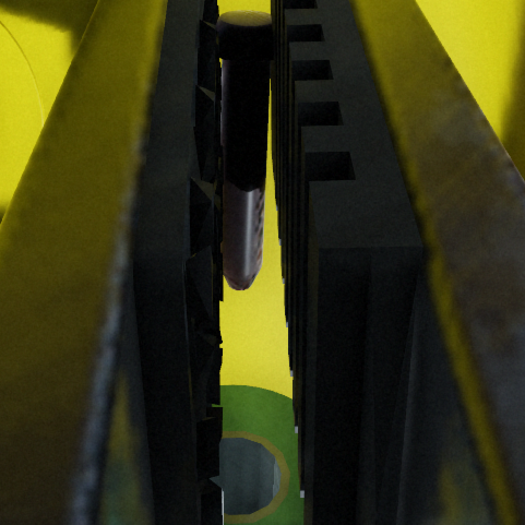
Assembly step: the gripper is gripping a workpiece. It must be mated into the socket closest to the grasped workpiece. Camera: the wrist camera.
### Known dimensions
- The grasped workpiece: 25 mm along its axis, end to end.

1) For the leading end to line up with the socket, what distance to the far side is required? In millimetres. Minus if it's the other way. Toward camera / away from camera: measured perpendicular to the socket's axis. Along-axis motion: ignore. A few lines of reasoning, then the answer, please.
Leading end at (239, 284), socket at (236, 474)
Gap along the axis ≈ 14.2 mm
Pushed straight in, it lands at (235, 411)
Its miss has a component of 62.4 px to the far side
Scale that way ≈ 9.37 px/mm
Offset = 62.4 / 9.37 = 6.7 mm
Answer: -6.7
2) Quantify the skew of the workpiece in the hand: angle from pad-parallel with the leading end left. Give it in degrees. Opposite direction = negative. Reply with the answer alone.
3
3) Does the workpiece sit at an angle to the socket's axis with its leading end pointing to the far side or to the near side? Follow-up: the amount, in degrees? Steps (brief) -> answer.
If it were straight, the workpiece would be seen about 52° from end-on
It's seen about 58° from end-on
Its back end leans 58 - 52 = 6° to the far side, so its leading end points to the near side
Answer: near side, 6°
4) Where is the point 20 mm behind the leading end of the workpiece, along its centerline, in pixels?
(246, 68)
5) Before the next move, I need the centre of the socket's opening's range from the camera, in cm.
8.4 cm
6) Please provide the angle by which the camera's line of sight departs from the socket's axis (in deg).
41°
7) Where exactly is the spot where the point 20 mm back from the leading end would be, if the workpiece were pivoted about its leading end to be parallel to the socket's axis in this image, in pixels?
(246, 77)
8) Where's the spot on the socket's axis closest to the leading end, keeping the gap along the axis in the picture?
(241, 338)
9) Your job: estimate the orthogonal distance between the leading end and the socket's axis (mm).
6.7 mm
